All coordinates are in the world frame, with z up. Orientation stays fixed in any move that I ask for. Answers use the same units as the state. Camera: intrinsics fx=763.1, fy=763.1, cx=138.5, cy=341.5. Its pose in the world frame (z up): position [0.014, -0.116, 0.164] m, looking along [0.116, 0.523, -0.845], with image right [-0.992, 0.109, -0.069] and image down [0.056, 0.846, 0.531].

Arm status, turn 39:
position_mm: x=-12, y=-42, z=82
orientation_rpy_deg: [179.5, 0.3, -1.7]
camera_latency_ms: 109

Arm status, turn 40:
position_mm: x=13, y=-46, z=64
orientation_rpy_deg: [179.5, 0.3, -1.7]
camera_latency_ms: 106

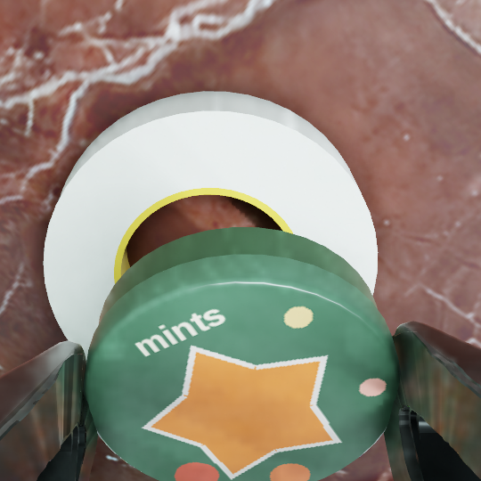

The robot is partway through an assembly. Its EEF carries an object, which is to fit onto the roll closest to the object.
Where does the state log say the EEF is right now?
x=13, y=-46, z=64
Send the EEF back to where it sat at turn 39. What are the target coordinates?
x=-12, y=-42, z=82
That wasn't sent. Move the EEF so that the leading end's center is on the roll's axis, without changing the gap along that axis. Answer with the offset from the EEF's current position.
x=5, y=9, z=0
